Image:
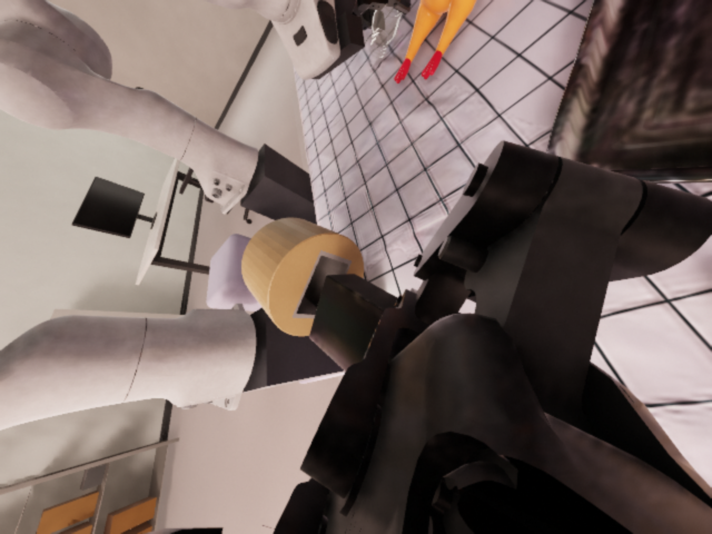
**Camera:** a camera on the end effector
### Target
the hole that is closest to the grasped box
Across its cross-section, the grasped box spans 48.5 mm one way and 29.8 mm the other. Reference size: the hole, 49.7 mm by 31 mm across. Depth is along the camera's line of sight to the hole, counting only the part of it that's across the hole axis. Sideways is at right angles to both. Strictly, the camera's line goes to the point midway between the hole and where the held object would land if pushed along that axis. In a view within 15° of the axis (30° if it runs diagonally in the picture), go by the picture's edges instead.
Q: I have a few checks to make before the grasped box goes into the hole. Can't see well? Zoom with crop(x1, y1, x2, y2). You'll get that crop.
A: crop(220, 220, 400, 400)
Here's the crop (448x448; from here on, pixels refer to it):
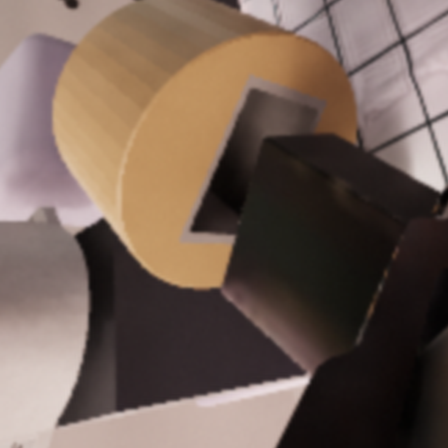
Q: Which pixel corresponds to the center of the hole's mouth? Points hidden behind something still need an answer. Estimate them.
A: (257,167)
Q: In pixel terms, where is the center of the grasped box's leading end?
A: (277,208)
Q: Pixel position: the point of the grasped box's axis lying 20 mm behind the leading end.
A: (325,242)
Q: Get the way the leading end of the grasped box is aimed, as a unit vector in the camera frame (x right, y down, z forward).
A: [-0.72, -0.36, 0.59]
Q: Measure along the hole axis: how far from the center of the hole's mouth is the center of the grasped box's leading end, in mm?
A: 21 mm
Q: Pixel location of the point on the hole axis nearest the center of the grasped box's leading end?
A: (296,196)
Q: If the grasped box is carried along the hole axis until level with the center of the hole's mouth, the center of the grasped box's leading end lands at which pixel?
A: (239,177)
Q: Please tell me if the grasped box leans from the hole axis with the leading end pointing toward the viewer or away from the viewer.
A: Toward
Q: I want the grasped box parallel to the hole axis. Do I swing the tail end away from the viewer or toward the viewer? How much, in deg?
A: 5° toward
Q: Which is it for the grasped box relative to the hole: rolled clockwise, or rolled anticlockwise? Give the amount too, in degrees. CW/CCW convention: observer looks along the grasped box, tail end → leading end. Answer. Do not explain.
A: 11° anticlockwise
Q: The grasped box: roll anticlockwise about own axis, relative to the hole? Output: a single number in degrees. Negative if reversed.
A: 11
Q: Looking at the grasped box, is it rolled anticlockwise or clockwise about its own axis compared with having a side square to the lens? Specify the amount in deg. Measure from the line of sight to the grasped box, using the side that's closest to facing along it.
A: 30° anticlockwise
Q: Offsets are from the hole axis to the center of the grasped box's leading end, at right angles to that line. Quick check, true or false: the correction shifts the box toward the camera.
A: False
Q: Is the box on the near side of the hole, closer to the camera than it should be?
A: Yes
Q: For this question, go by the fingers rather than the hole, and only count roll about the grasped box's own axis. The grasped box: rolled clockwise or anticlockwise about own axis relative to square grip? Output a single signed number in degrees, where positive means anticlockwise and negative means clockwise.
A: 11
